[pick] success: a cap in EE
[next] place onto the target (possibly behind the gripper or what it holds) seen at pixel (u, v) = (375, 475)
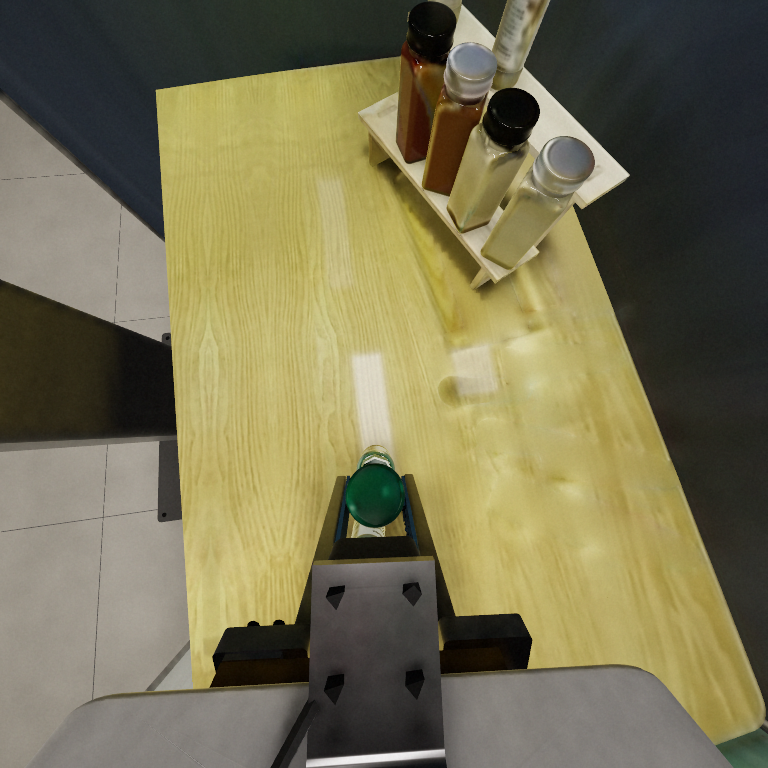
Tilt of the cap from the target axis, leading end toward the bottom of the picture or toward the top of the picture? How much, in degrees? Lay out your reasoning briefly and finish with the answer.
Leading end at [375, 498]
20 mm back along its center line: [375, 493]
If it were straight, that would be at [375, 508]
The difference has a component of 14.0 px toward the top of the picture
At about 1.81 px/mm, that's 14.0 / 1.81 = 7.7 mm
Its back end leans asin(7.7 / 20) = 23° that way, so its leading end points toward the bottom of the picture
Answer: 23° down
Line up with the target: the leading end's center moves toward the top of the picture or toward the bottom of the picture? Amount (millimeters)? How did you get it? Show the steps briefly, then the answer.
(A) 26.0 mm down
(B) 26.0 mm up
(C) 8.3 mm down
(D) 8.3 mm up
Leading end at [375, 498], target at [375, 475]
Gap along the axis ≈ 34.9 mm
Pushed straight on, it lands at [375, 486]
Its miss has a component of 10.9 px toward the bottom of the picture
Scale that way ≈ 1.31 px/mm
Offset = 10.9 / 1.31 = 8.3 mm
Answer: D
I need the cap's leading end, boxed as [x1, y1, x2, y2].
[349, 471, 401, 528]
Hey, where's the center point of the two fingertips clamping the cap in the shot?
[375, 487]
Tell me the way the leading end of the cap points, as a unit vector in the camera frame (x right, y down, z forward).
[-0.03, 0.54, 0.84]
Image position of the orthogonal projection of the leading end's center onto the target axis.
[375, 485]
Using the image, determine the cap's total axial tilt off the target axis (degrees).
23
